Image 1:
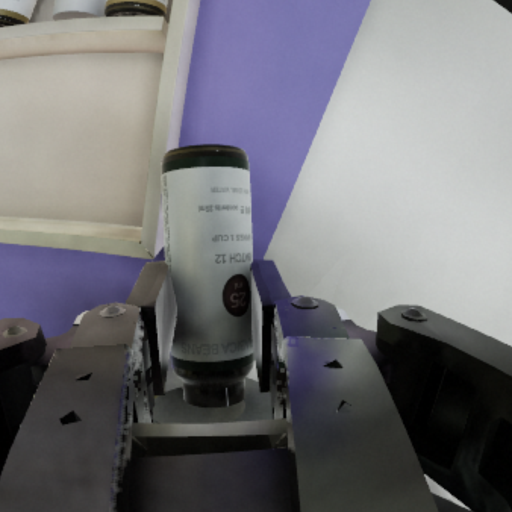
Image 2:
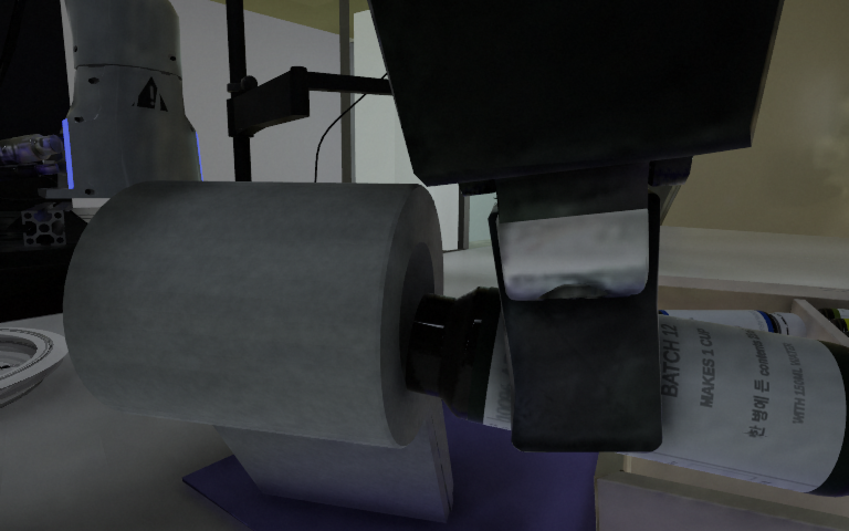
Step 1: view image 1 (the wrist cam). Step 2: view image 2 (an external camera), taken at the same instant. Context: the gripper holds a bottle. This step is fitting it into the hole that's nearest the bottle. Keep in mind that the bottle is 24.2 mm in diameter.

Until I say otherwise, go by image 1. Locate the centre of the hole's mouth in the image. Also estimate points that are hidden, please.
x=197, y=405
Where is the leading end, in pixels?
x=214, y=396
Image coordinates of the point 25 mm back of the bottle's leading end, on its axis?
x=211, y=312
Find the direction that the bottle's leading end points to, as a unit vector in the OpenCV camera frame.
[0.04, 0.97, 0.25]
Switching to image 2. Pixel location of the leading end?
x=418, y=341
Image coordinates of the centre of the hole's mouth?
x=419, y=314
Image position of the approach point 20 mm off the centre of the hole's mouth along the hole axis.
x=524, y=321
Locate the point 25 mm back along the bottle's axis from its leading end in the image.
x=556, y=367
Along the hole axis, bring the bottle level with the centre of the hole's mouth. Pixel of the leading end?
x=413, y=340
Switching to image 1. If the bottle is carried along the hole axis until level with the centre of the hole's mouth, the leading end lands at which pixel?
x=214, y=399
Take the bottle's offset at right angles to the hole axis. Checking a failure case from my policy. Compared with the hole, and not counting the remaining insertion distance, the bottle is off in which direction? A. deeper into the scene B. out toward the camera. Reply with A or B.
A
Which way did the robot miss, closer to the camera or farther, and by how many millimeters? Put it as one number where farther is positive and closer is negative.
+3.1 mm
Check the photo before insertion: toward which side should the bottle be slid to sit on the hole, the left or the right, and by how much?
The left, 5.2 mm
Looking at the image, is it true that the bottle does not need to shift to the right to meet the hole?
Yes
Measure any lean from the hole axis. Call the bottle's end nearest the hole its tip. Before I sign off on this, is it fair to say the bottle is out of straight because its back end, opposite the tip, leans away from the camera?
Yes
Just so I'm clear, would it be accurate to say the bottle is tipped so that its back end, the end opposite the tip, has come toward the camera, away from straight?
No
